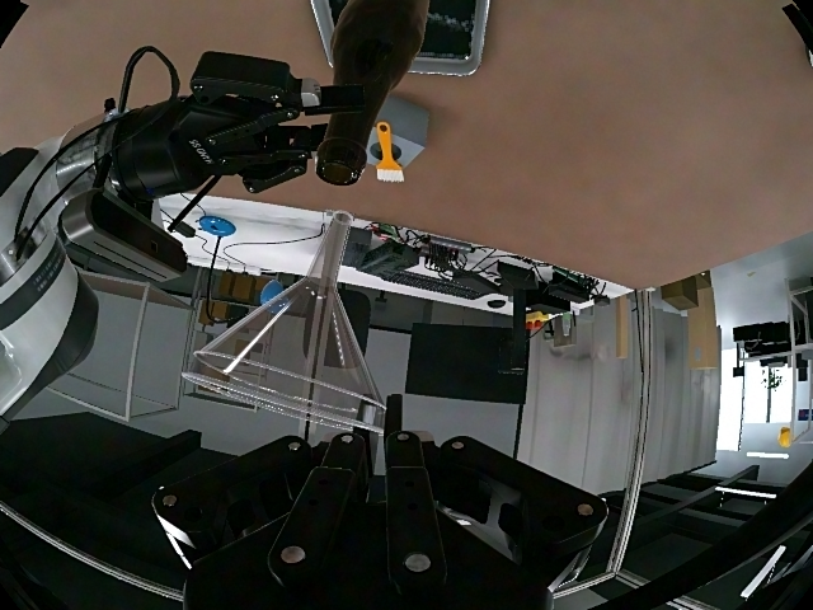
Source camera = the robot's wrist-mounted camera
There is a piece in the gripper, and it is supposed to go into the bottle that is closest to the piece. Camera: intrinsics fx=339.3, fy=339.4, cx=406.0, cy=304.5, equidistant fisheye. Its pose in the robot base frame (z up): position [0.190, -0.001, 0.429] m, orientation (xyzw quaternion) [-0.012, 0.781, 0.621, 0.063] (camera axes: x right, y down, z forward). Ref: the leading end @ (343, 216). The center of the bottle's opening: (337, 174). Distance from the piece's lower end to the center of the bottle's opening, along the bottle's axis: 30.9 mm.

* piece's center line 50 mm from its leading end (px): (316, 292)
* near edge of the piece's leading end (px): (345, 210)
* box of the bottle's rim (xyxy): [321, 164, 353, 182]
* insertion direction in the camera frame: [0.11, -0.97, 0.22]
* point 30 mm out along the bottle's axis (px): (327, 215)
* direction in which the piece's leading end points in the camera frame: [0.18, -0.89, 0.41]
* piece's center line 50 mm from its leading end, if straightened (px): (327, 300)
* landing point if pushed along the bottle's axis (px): (352, 173)
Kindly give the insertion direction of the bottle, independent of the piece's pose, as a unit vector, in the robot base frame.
[0.00, 0.00, -1.00]
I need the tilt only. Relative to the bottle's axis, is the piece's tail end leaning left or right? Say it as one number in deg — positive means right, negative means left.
-7
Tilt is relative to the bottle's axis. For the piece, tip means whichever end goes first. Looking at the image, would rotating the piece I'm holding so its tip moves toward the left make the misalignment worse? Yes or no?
No
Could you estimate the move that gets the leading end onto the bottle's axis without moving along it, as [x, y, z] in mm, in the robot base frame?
[10.5, 1.5, 0.0]
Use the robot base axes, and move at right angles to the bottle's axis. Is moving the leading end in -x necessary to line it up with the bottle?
no
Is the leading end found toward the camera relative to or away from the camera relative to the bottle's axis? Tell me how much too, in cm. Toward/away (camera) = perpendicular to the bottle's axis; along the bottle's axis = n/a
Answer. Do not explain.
toward, 0.50 cm
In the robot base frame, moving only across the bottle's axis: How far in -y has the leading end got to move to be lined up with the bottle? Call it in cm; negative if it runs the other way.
-0.15
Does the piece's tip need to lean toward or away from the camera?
It needs to lean toward the camera.
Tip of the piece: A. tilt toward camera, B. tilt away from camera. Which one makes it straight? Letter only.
A
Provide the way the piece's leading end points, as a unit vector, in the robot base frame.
[-0.06, 0.21, -0.98]
